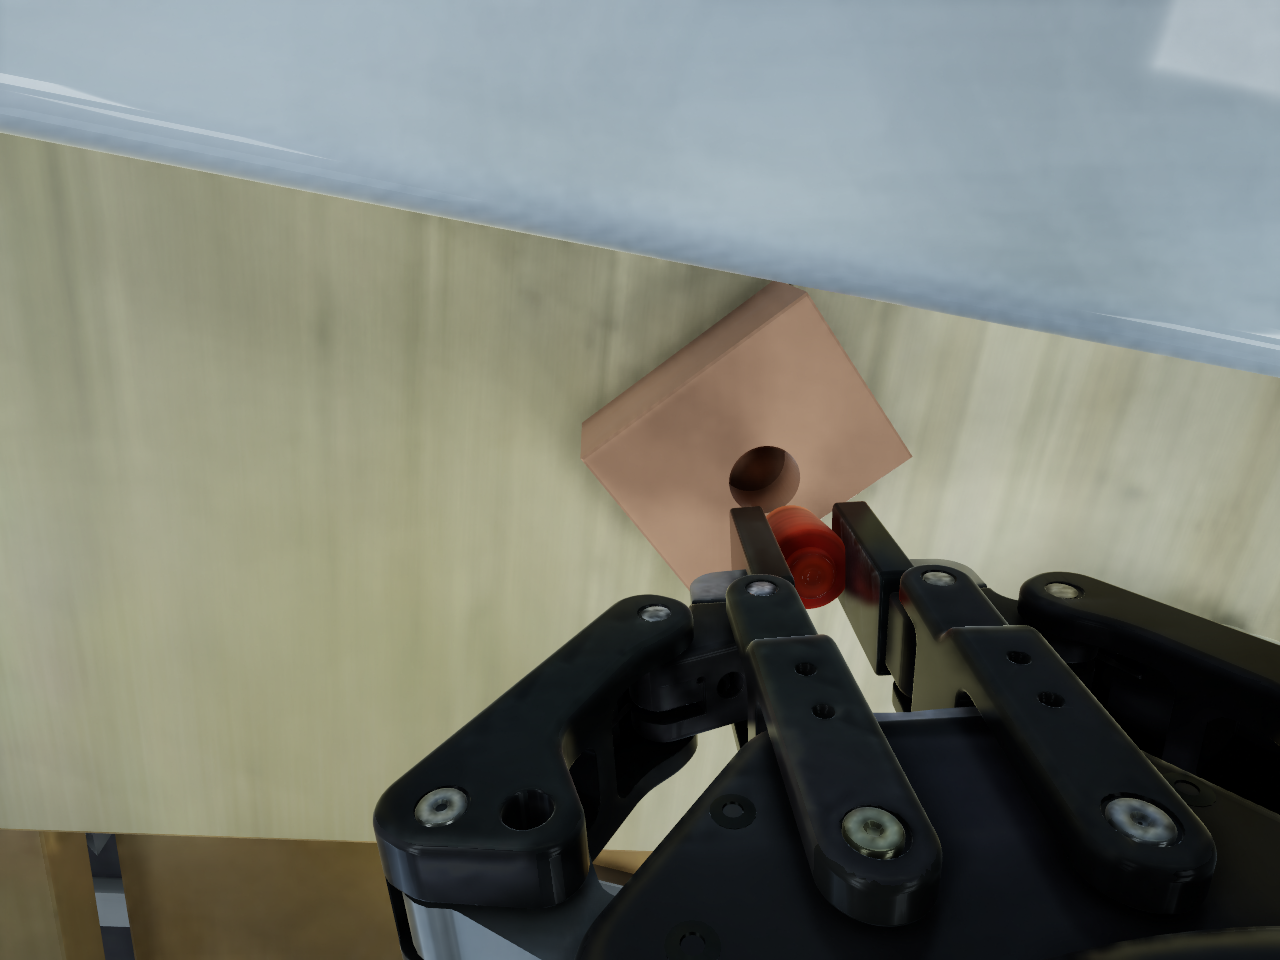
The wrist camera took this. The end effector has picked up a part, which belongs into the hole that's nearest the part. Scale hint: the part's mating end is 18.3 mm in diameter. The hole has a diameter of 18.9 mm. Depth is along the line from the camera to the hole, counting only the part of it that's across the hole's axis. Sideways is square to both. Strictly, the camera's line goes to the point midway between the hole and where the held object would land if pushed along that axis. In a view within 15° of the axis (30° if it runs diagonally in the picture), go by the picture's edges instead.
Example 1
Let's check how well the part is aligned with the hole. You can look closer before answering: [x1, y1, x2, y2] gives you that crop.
[600, 360, 860, 620]
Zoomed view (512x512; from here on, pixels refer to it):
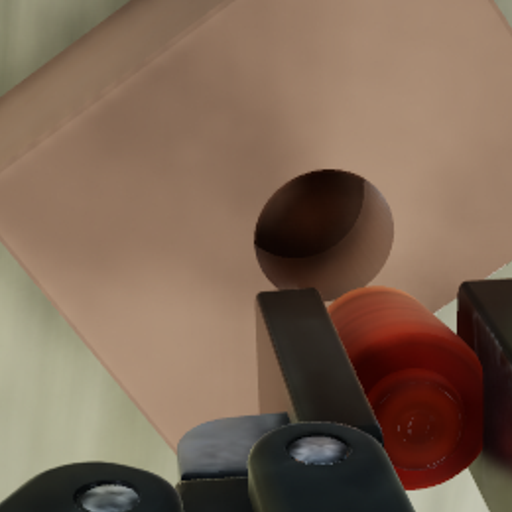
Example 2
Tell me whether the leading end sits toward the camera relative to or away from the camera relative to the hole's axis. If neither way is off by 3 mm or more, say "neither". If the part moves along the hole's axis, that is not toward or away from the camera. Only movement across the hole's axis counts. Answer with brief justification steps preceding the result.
Leading end at (373,345), hole at (324,236)
Gap along the axis ≈ 18.0 mm
Pushed straight in, it lands at (341,291)
Its miss has a component of 55.4 px away from the camera
Scale that way ≈ 6.76 px/mm
Offset = 55.4 / 6.76 = 8.2 mm
=> away
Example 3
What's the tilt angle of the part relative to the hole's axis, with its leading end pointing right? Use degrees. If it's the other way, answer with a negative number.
1
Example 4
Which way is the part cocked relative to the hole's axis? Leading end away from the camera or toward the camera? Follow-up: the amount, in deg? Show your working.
If it were straight, the part would be seen about 28° from end-on
It's seen about 20° from end-on
Its tail end leans 28 - 20 = 8° toward the camera, so its leading end points away from the camera
=> away, 8°
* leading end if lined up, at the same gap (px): (355,286)
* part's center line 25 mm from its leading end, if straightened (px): (430,439)
